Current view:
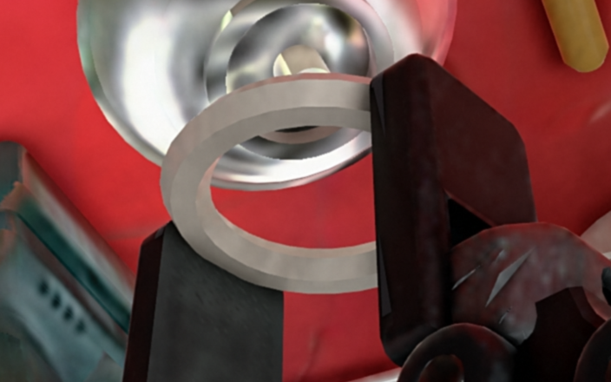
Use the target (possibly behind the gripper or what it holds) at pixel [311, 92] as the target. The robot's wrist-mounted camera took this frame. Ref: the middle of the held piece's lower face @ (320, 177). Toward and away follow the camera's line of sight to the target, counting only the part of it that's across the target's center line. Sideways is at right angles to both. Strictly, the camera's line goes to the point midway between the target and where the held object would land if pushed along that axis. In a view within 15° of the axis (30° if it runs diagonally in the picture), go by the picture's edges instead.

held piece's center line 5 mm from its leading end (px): (320, 207)
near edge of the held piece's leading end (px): (254, 76)
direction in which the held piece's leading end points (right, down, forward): [0.00, -0.76, 0.64]
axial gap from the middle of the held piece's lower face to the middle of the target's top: 24 mm
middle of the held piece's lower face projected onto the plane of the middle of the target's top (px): (282, 97)
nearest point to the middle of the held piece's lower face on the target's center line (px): (353, 171)
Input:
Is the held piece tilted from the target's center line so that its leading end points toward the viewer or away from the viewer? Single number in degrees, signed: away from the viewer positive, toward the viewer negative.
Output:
-11.7
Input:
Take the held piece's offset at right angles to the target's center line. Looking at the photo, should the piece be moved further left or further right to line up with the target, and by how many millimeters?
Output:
Further right, 4 mm
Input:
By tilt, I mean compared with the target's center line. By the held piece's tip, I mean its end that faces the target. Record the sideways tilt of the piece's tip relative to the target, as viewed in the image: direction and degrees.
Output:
Right, 20.2°
